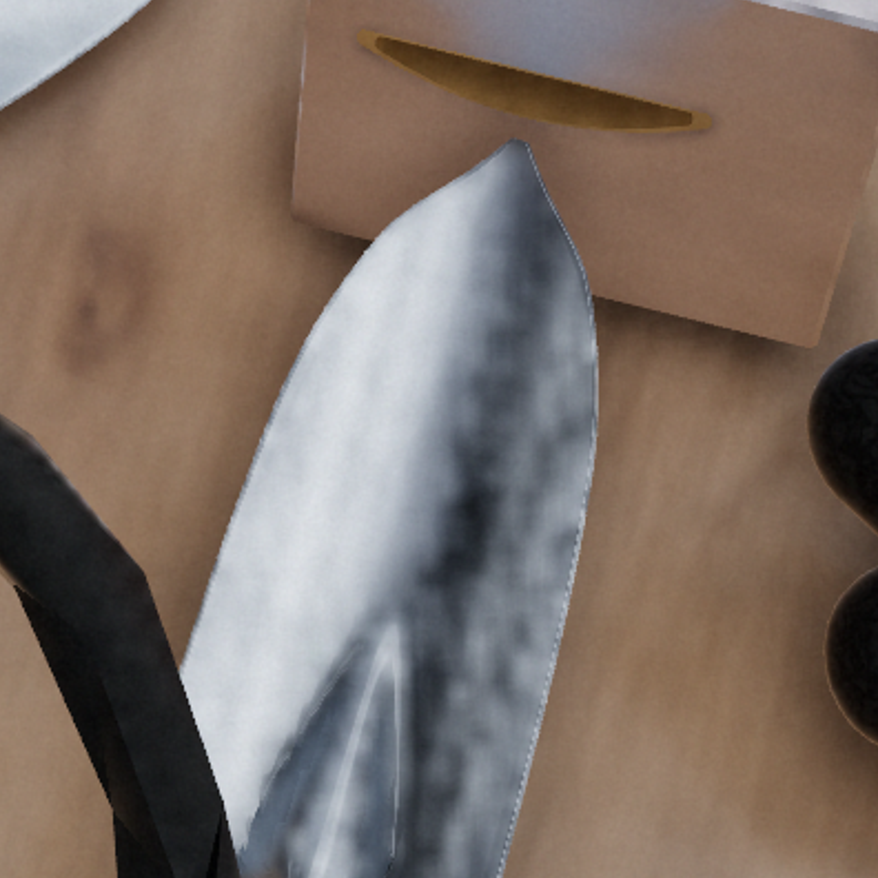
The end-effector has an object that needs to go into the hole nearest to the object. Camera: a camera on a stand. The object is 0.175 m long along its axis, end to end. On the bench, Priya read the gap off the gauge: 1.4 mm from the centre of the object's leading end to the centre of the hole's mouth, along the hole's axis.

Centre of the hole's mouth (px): [531, 95]
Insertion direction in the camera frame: [0.22, -0.88, 0.42]
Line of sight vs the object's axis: 71.6°
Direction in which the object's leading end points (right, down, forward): [0.26, -0.92, 0.31]
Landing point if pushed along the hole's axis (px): [524, 126]
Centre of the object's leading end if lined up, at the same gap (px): [527, 109]
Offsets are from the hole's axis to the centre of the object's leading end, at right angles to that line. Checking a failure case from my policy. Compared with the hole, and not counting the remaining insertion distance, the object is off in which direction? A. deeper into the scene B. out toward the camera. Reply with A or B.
A
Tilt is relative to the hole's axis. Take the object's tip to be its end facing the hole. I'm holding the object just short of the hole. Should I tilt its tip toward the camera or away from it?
Away from the camera.
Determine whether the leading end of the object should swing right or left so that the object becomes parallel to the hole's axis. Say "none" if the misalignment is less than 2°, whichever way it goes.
none
